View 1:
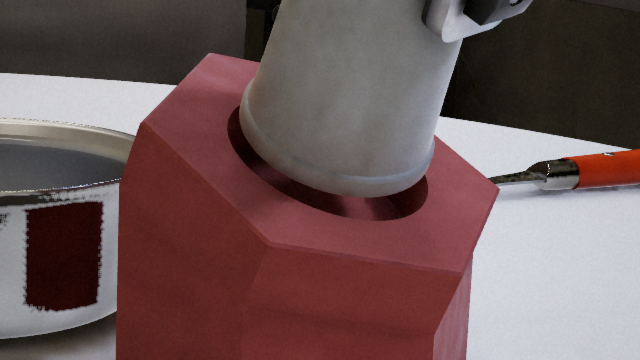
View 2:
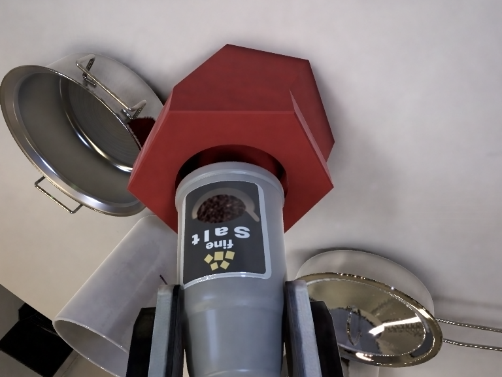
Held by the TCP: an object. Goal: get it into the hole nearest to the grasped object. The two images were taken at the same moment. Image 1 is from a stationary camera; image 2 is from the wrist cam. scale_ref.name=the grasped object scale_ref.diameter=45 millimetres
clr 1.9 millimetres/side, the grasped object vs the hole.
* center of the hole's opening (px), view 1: (328, 155)
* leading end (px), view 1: (333, 137)
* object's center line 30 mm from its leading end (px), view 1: (369, 28)
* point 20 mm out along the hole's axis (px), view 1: (359, 82)
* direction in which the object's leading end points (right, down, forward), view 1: [-0.25, 0.78, 0.58]
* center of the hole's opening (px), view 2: (232, 189)
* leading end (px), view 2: (230, 195)
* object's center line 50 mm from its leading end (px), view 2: (233, 314)
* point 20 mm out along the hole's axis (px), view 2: (233, 225)
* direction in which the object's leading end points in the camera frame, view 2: [-0.06, -0.79, 0.62]
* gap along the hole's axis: 4 mm
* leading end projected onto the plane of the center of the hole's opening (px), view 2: (230, 188)
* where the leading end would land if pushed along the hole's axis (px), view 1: (327, 153)
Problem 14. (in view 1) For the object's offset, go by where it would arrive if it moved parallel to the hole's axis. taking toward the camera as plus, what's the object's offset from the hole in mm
-1 mm
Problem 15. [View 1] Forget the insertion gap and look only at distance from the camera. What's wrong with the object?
Too far from the camera.
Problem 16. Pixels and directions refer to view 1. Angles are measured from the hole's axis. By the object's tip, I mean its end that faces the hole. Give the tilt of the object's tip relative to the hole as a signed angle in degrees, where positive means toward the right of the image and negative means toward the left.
+4°
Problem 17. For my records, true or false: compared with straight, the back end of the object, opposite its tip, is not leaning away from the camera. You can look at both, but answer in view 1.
True
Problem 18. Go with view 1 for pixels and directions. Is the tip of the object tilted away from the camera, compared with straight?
Yes
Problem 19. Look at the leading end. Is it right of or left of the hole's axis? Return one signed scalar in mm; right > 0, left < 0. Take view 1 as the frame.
-1
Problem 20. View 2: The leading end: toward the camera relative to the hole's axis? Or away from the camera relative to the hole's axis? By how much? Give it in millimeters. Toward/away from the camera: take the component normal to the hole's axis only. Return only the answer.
toward, 1 mm
